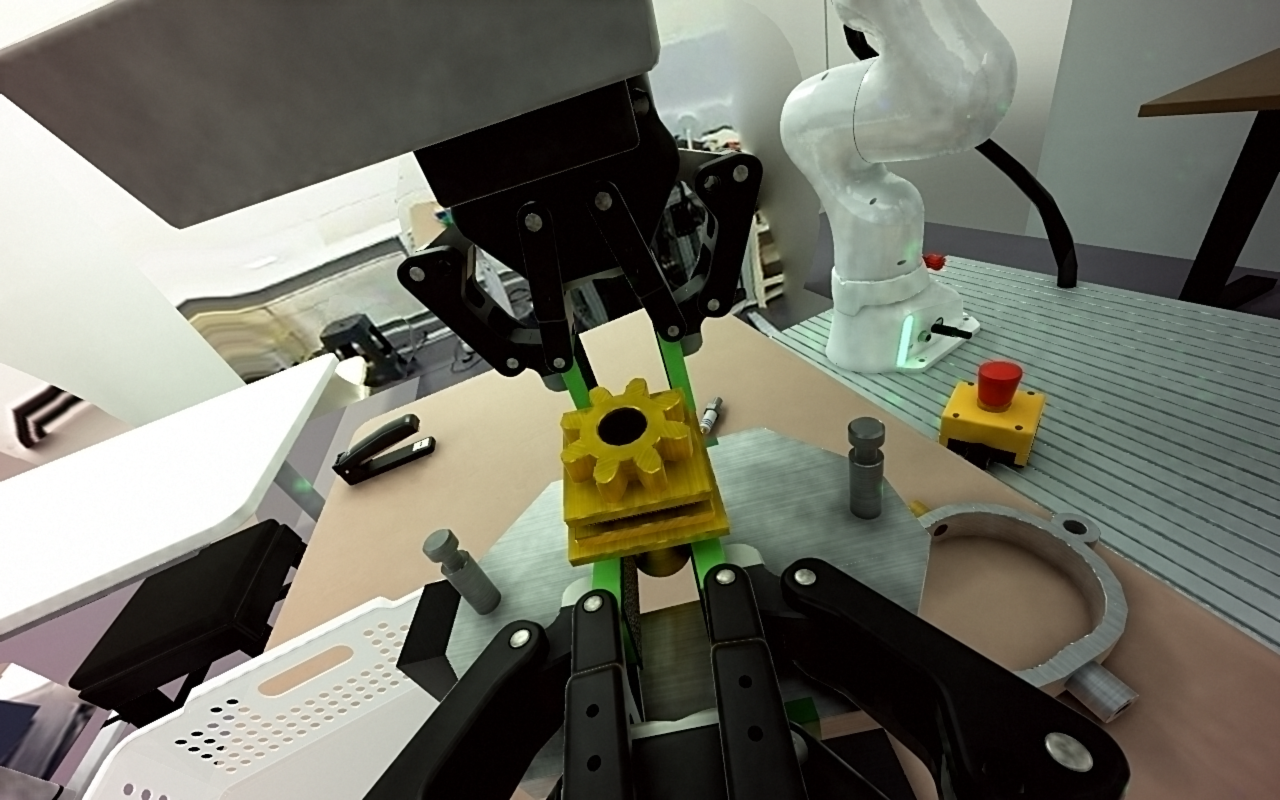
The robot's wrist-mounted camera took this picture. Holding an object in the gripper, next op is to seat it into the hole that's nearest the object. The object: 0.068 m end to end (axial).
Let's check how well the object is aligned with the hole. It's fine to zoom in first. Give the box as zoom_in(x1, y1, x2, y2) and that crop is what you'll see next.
zoom_in(480, 360, 860, 740)
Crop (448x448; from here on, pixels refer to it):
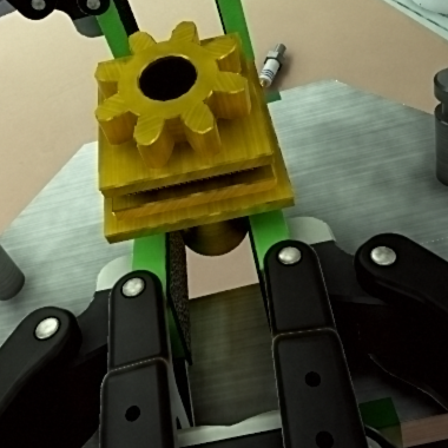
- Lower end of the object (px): x=213, y=220
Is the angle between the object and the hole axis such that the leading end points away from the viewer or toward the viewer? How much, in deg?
Away, 12°
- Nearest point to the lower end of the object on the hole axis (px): x=221, y=226
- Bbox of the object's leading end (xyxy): [177, 187, 249, 256]
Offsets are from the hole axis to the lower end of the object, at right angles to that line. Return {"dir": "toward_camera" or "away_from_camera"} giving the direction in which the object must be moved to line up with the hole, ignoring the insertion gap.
{"dir": "toward_camera"}
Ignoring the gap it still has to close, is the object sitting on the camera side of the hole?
No
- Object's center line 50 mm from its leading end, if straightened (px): x=164, y=98
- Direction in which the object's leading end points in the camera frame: [0.18, 0.68, 0.71]
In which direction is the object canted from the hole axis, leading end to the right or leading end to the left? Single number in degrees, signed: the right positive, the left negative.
-2
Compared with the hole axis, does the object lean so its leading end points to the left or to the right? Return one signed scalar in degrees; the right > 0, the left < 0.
-2
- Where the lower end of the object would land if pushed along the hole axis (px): x=215, y=226
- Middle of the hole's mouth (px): x=223, y=231
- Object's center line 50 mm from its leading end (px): x=182, y=125
